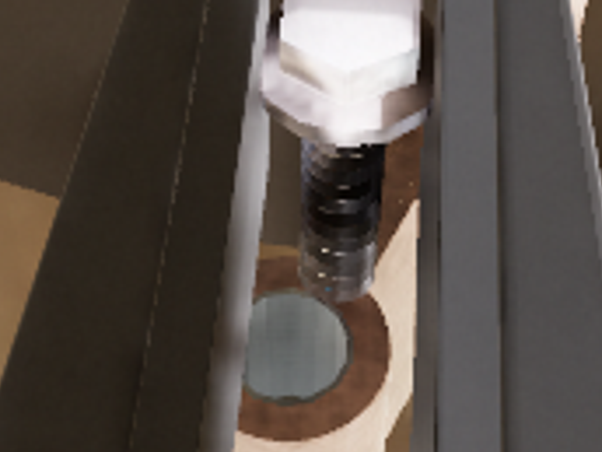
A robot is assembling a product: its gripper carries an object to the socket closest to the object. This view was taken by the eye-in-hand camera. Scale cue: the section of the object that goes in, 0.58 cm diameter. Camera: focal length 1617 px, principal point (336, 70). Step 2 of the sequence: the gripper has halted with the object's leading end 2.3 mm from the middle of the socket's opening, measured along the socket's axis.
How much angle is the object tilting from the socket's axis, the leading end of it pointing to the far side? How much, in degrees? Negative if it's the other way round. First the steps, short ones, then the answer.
If it were straight, the object would be seen about 30° from end-on
It's seen about 36° from end-on
Its rear end leans 36 - 30 = 6° to the far side, so its leading end points to the near side
Answer: -6

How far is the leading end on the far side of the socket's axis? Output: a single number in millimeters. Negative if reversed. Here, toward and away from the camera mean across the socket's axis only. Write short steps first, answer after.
Leading end at (336, 276), socket at (288, 345)
Gap along the axis ≈ 2.3 mm
Pushed straight in, it lands at (336, 292)
Its miss has a component of 53.9 px to the far side
Scale that way ≈ 11.93 px/mm
Offset = 53.9 / 11.93 = 4.5 mm
Answer: 4.5
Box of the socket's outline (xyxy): [229, 294, 346, 399]
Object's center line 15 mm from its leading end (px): (344, 145)
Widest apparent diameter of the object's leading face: 77 px
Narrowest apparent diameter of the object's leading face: 63 px
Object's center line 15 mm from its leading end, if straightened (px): (341, 162)
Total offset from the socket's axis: 5.7 mm
